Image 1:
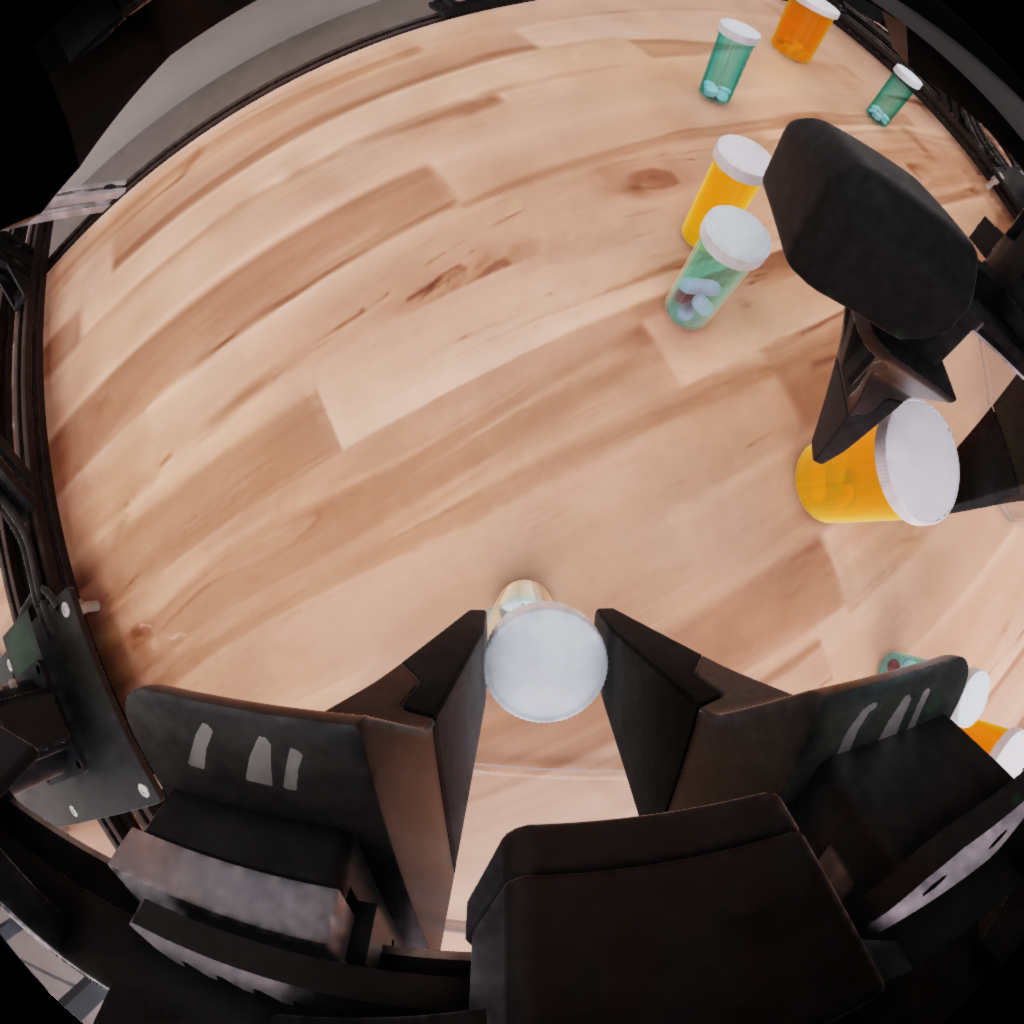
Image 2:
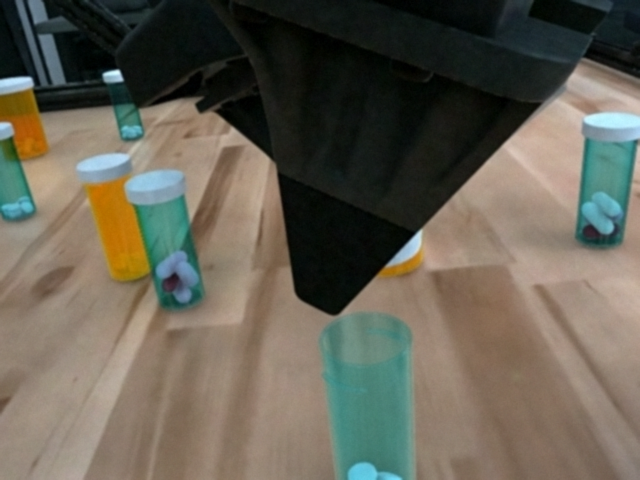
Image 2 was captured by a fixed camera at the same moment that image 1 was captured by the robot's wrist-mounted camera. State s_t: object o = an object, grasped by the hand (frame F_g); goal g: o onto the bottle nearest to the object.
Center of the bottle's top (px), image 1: (524, 638)
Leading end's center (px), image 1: (544, 658)
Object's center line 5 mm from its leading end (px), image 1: (545, 665)
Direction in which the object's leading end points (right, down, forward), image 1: [0.01, -0.02, 1.00]
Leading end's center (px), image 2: (363, 241)
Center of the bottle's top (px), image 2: (365, 337)
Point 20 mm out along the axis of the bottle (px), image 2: (359, 265)
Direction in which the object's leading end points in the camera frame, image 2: [0.01, 0.89, 0.46]
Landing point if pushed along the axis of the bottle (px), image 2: (369, 326)
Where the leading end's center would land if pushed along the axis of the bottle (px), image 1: (540, 636)

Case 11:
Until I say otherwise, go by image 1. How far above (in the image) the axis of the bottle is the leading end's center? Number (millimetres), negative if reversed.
0.7

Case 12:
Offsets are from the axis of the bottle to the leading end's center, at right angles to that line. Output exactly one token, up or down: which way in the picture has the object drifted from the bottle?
up

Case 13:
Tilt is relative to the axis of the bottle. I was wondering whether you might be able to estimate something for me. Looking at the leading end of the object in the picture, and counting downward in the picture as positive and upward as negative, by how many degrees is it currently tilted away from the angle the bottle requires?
-5°

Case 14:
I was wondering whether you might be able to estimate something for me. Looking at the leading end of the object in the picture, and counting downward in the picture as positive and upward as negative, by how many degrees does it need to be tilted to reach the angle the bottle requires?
+5°

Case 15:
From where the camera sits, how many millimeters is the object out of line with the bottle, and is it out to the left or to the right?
4.5 mm, to the right
